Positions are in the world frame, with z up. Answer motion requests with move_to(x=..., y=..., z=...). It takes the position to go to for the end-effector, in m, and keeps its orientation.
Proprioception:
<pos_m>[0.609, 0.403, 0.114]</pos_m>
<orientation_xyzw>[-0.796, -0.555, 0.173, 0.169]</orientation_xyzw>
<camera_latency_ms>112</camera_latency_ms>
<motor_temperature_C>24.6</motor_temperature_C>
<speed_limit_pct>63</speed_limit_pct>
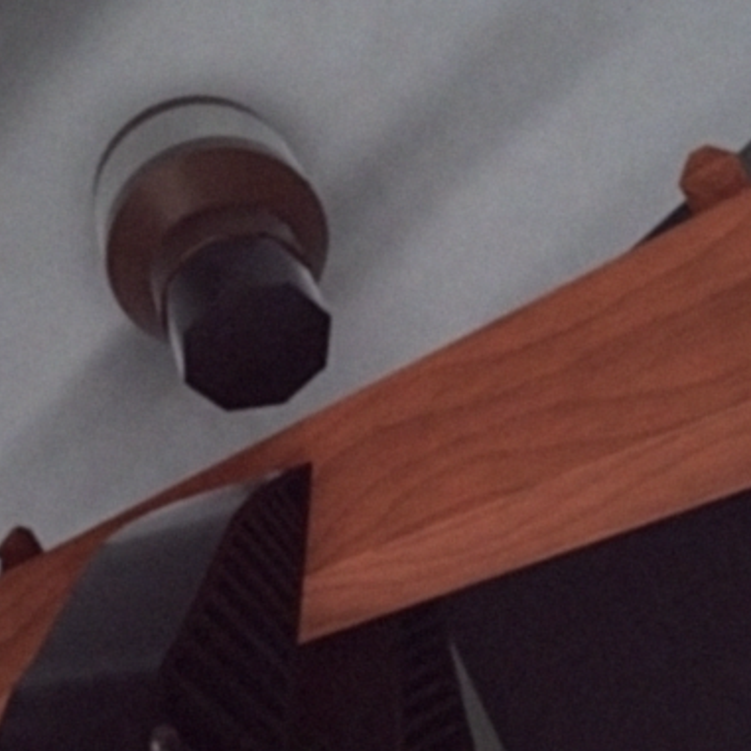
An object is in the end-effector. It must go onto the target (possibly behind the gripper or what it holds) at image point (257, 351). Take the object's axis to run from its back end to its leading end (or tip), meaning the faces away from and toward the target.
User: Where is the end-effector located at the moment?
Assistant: [0.609, 0.403, 0.114]
